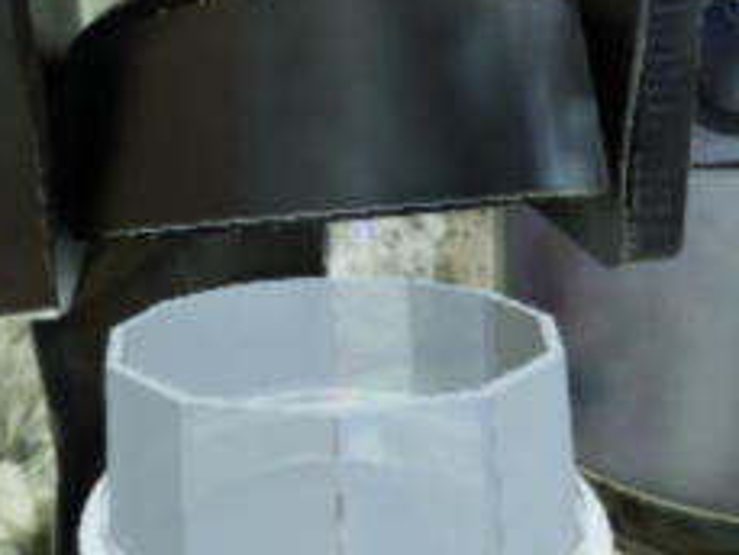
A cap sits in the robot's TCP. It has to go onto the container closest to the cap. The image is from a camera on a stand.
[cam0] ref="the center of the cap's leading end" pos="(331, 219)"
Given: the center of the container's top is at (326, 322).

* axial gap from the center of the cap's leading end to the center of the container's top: 12 mm
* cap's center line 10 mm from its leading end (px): (321, 129)
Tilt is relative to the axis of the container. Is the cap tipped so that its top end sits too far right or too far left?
left
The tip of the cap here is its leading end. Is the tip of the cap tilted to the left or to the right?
The tip is tilted to the right.
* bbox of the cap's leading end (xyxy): [70, 192, 611, 241]
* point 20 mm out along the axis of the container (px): (317, 145)
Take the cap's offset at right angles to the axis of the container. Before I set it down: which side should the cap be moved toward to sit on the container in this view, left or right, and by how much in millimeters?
Left, 1 millimeter
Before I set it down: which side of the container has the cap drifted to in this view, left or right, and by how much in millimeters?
Right, 1 millimeter
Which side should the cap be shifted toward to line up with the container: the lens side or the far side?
the far side
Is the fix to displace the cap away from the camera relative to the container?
Yes
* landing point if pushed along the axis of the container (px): (336, 331)
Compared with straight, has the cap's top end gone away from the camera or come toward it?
Away
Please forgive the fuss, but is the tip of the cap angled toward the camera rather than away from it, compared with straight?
Yes
